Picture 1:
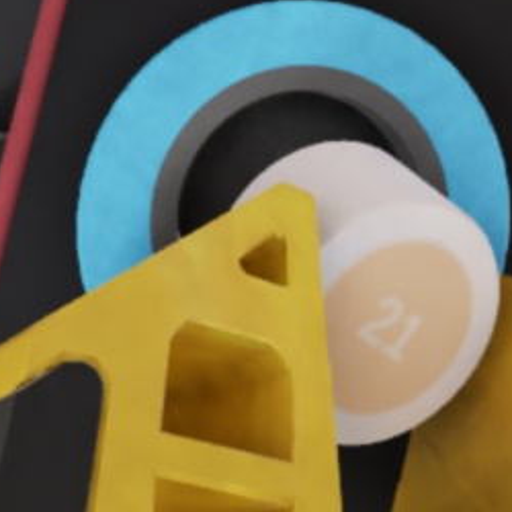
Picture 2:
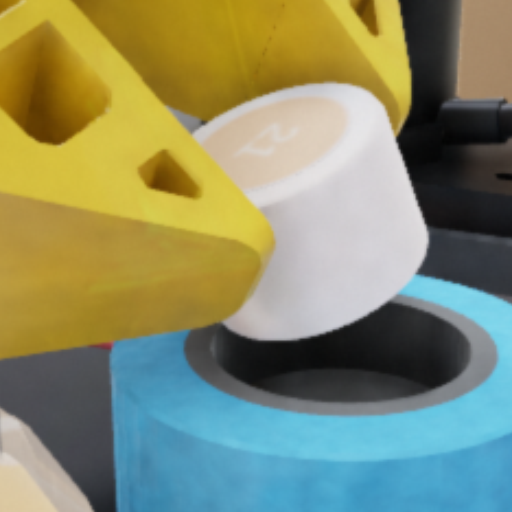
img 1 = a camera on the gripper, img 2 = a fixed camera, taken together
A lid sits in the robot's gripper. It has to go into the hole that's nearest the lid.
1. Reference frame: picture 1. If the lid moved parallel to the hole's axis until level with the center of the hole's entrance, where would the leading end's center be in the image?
(310, 237)
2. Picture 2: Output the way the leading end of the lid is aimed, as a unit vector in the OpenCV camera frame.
[0.29, 0.77, 0.57]
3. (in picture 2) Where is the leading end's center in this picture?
(320, 268)
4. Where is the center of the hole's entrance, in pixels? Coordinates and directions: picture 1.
(304, 215)
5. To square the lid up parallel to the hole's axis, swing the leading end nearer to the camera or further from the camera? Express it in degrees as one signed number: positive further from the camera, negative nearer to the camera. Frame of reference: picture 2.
-14.6
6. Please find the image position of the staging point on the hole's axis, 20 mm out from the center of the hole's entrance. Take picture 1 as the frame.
(327, 235)
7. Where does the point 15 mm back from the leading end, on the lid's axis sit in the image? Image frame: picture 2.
(279, 169)
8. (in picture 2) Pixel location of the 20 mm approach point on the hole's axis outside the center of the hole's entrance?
(346, 195)
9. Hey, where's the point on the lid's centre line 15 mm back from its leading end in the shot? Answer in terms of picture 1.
(377, 309)
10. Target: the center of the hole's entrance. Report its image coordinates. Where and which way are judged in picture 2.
(342, 344)
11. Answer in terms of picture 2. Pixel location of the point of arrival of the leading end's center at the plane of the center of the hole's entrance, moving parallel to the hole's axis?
(319, 345)
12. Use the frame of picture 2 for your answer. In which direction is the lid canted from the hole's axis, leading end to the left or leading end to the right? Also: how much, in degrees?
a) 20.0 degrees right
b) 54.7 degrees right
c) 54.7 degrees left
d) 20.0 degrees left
a
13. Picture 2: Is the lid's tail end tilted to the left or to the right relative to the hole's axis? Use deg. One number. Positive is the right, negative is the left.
-20.0
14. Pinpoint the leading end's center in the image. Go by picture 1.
(322, 249)
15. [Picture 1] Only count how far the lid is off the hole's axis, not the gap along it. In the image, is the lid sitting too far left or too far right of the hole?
Right
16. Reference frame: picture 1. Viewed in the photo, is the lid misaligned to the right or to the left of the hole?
Right
